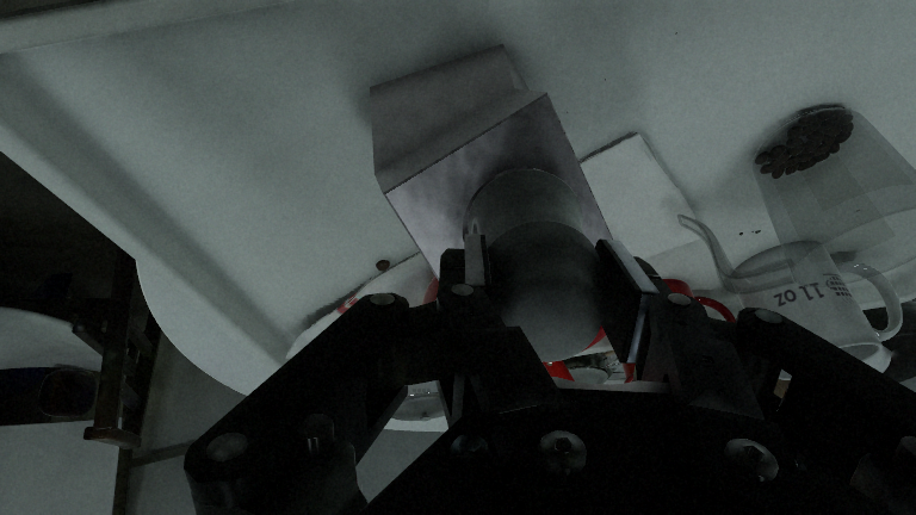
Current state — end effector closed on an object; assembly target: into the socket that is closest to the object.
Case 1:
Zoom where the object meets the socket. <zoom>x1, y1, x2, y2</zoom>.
<zoom>380, 20, 760, 400</zoom>
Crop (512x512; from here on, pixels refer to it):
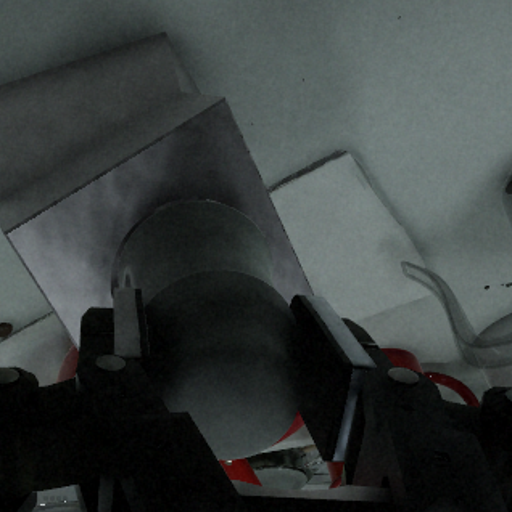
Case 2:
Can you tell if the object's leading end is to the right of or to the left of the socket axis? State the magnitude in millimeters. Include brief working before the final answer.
Leading end at (194, 273), socket at (187, 277)
Gap along the axis ≈ 9.1 mm
Pushed straight in, it lands at (184, 265)
Its miss has a component of 4.3 px to the left
Scale that way ≈ 3.17 px/mm
Offset = 4.3 / 3.17 = 1.4 mm
Answer: left, 1.4 mm
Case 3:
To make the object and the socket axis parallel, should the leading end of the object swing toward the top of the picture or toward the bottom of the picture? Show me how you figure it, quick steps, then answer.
Leading end at (194, 273)
50 mm back along its center line: (218, 360)
If it were straight, that would be at (270, 333)
The difference has a component of 24.9 px toward the bottom of the picture
At about 4.13 px/mm, that's 24.9 / 4.13 = 6.0 mm
Its tail end leans asin(6.0 / 50) = 7° that way, so its leading end points toward the top of the picture
Answer: down
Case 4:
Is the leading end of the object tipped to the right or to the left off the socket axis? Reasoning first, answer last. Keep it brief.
Leading end at (194, 273)
50 mm back along its center line: (218, 360)
If it were straight, that would be at (270, 333)
The difference has a component of 47.8 px to the left
At about 4.18 px/mm, that's 47.8 / 4.18 = 11.4 mm
Its tail end leans asin(11.4 / 50) = 13° that way, so its leading end points to the right
Answer: right
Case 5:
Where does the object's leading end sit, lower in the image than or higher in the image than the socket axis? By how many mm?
higher, 4.0 mm
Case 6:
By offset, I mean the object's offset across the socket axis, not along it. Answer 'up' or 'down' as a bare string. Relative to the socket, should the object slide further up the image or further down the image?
down
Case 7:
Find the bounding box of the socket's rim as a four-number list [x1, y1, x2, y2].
[110, 198, 261, 351]
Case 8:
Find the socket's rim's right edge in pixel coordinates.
(261, 272)
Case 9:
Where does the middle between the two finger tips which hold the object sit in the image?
(211, 330)
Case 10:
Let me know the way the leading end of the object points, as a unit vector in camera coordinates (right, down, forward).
[0.01, -0.45, 0.89]
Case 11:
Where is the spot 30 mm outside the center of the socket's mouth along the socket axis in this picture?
(225, 308)
